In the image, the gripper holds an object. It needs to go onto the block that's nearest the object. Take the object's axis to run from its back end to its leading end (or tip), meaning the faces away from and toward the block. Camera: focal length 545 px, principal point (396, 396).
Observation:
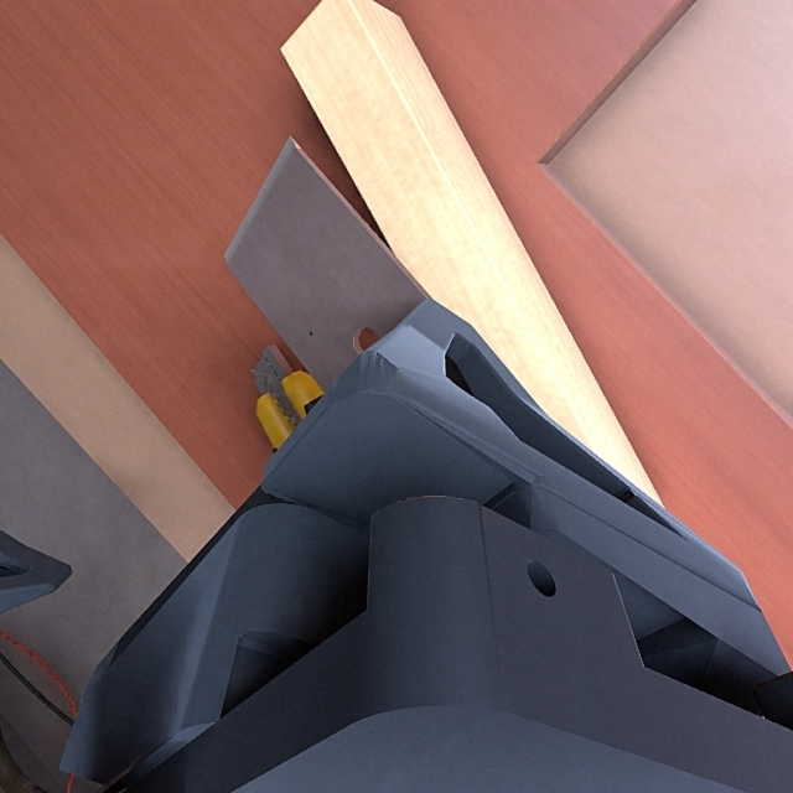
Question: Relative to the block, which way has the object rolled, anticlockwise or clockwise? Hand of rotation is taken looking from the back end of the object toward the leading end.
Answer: anticlockwise
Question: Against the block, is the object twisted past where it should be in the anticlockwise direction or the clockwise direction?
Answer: anticlockwise
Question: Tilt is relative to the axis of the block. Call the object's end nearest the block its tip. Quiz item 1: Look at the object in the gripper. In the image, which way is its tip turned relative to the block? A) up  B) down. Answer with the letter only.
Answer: B
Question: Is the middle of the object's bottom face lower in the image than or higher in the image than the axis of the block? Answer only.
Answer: higher
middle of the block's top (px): (521, 402)
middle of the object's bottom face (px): (436, 420)
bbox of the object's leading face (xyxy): [224, 135, 759, 733]
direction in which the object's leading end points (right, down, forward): [0.53, -0.20, 0.83]
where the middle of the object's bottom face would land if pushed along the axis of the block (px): (481, 379)
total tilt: 8°
